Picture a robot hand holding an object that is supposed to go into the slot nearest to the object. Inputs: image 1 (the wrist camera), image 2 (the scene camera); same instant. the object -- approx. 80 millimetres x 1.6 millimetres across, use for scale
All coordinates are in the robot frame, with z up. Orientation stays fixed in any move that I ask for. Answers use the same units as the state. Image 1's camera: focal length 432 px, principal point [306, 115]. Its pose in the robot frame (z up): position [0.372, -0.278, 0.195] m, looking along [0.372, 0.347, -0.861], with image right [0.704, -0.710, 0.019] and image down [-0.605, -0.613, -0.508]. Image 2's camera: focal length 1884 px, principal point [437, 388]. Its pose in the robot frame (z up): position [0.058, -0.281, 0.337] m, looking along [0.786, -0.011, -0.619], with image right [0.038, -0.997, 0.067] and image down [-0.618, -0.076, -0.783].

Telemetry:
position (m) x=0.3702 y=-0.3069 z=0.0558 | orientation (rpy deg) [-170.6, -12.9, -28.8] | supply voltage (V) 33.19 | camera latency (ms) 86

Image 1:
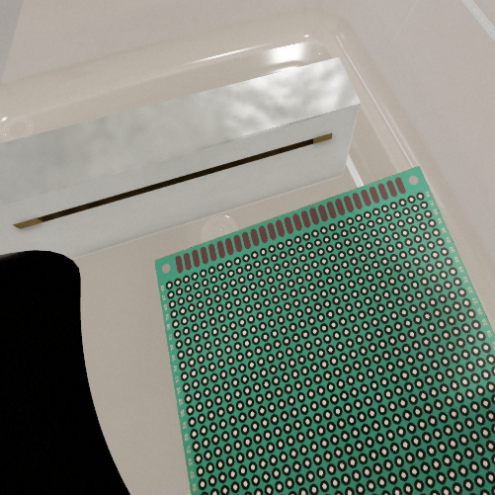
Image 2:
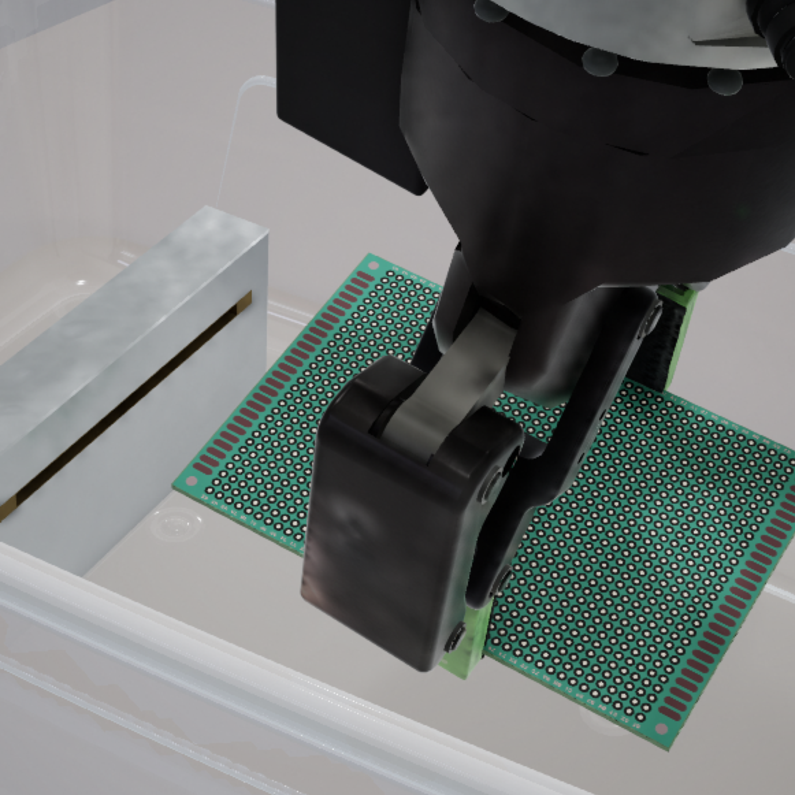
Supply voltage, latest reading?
33.19 V

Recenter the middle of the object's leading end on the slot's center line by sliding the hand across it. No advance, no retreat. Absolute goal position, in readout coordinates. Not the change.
x=0.3474 y=-0.2954 z=0.0539

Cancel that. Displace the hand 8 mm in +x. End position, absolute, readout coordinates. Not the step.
x=0.3782 y=-0.3069 z=0.0558
